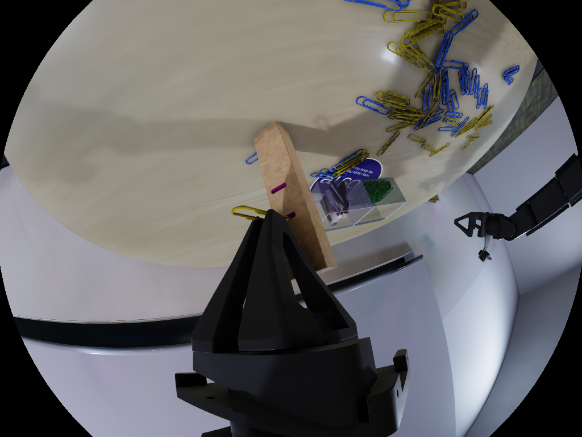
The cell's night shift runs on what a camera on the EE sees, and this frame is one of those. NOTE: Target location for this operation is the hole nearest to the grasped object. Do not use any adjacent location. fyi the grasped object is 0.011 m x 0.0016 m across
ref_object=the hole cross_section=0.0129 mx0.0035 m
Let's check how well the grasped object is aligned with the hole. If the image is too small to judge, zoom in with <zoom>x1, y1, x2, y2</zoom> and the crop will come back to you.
<zoom>230, 170, 330, 270</zoom>
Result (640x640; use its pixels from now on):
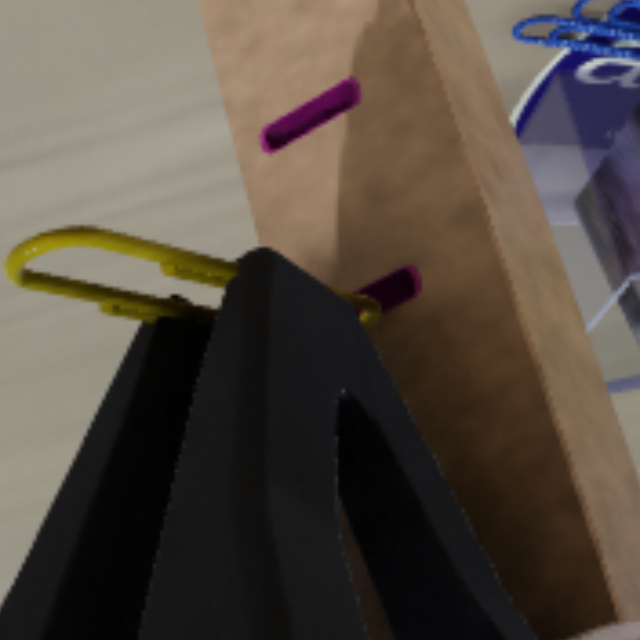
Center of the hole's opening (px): [364, 304]
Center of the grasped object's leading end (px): [358, 328]
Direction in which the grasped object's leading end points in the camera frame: [0.50, 0.12, 0.86]
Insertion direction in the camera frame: [0.50, 0.21, 0.84]
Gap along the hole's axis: 0.1 mm
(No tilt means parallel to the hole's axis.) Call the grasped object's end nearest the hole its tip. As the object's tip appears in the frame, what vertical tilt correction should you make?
Tip tilted down
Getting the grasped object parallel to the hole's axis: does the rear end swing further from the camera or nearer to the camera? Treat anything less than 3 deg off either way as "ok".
ok
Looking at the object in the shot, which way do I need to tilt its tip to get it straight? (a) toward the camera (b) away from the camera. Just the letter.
a
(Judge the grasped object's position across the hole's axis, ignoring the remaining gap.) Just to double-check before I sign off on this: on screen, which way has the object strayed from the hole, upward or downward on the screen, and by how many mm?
Downward, 2.6 mm
